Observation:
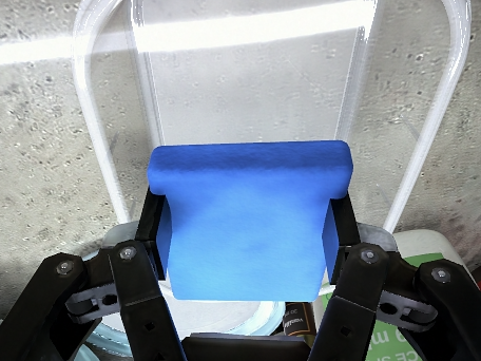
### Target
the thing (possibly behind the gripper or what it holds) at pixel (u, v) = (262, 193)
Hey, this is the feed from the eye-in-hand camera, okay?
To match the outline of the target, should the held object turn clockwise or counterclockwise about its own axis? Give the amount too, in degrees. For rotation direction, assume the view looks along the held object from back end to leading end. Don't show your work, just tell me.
0 degrees
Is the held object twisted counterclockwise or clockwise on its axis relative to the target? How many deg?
0 degrees
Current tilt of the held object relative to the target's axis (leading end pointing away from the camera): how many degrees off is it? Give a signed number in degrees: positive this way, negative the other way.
+2
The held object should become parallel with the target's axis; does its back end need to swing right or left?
right
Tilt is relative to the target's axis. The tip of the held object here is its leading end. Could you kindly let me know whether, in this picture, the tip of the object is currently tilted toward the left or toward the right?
The tip is tilted toward the right.
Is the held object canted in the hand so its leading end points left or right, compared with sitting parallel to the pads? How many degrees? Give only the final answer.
right, 2 degrees
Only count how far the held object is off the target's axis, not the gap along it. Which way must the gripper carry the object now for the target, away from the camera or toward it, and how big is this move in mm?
Toward the camera, 9.0 mm.
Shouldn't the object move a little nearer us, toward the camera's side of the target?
Yes
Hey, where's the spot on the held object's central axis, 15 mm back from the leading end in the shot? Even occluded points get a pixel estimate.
x=244, y=246
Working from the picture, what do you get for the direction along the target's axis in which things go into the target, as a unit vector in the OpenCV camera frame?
[-0.03, -0.75, 0.66]
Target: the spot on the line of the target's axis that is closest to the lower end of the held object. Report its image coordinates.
x=263, y=202
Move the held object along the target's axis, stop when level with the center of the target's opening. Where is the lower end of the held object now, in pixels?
x=244, y=209
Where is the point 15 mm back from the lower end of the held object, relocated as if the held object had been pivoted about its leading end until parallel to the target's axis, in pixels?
x=248, y=246
